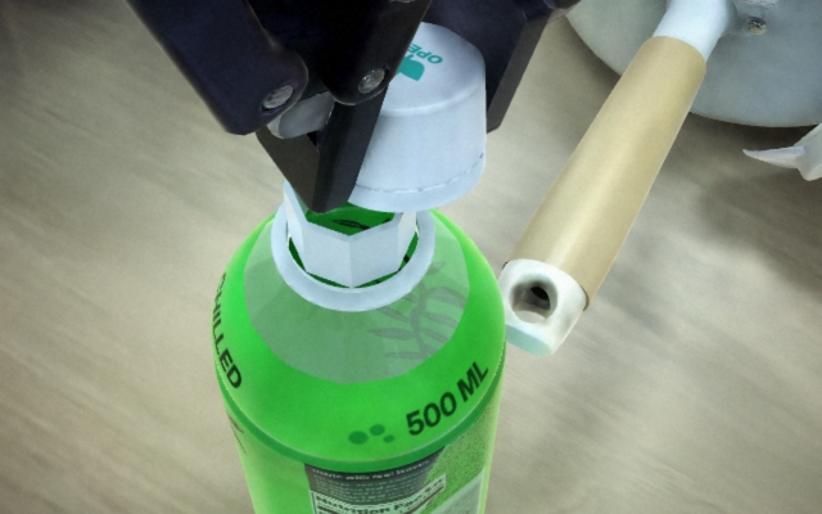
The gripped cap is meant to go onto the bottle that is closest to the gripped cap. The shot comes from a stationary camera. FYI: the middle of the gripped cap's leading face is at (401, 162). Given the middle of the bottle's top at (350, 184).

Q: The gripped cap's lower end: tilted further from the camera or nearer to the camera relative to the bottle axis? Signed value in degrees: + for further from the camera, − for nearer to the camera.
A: -21

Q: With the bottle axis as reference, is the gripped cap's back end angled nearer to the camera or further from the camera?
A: Further
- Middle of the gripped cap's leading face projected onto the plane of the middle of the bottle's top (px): (401, 191)
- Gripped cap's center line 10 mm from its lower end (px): (400, 116)
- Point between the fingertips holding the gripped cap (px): (376, 134)

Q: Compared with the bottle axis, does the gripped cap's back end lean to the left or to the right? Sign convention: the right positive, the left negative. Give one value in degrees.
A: -1

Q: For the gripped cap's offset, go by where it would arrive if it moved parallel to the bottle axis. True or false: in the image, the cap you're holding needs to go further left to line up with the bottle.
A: True

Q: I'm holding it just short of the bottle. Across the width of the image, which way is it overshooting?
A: To the right.
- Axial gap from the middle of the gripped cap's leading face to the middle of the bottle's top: 10 mm

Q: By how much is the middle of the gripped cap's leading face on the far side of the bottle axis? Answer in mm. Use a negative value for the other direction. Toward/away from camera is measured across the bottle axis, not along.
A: -2

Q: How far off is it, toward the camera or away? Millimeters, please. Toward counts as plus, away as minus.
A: +2 mm
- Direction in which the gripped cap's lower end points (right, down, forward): [0.03, 0.77, 0.64]
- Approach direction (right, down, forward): [-0.01, 0.49, 0.87]
